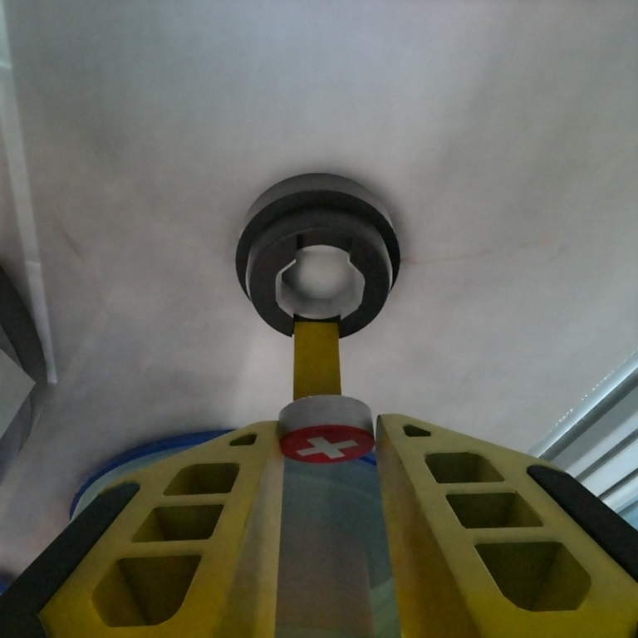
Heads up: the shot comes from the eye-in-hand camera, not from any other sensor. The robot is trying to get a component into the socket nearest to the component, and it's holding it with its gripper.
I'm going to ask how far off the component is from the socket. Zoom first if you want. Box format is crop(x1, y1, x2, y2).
crop(160, 140, 530, 510)
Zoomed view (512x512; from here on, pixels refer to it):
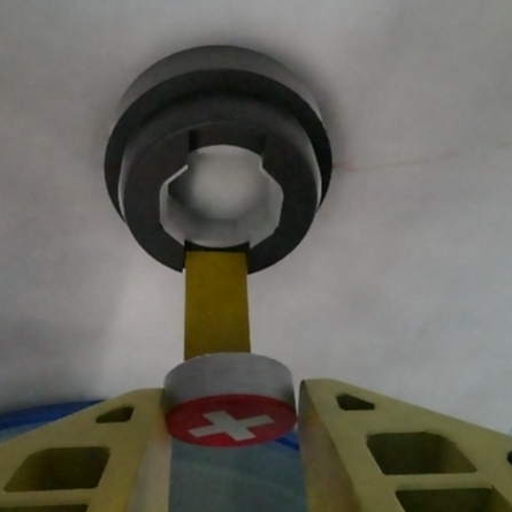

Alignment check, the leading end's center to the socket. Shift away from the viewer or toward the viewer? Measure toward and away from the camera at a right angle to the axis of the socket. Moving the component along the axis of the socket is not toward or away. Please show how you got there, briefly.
Leading end at [228, 380], socket at [221, 202]
Gap along the axis ≈ 38.6 mm
Pushed straight in, it lands at [219, 238]
Its miss has a component of 35.8 px away from the viewer
Scale that way ≈ 3.67 px/mm
Offset = 35.8 / 3.67 = 9.8 mm
=> Toward

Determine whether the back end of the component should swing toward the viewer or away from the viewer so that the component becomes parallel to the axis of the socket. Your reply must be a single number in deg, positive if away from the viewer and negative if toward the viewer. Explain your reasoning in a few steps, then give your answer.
Leading end at [228, 380]
10 mm back along its center line: [231, 438]
If it were straight, that would be at [231, 431]
The difference has a component of 8.1 px away from the viewer
At about 3.5 px/mm, that's 8.1 / 3.5 = 2.3 mm
Its back end leans asin(2.3 / 10) = 13° that way, so its leading end points toward the viewer
=> -13

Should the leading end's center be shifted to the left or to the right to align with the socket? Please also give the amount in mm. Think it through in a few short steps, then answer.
Leading end at [228, 380], socket at [221, 202]
Gap along the axis ≈ 38.6 mm
Pushed straight in, it lands at [219, 238]
Its miss has a component of 4.0 px to the left
Scale that way ≈ 4.62 px/mm
Offset = 4.0 / 4.62 = 0.9 mm
=> Right, 0.9 mm

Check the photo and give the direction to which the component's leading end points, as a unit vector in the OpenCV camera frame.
[-0.04, -0.80, 0.59]

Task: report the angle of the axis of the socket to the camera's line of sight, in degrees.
36°
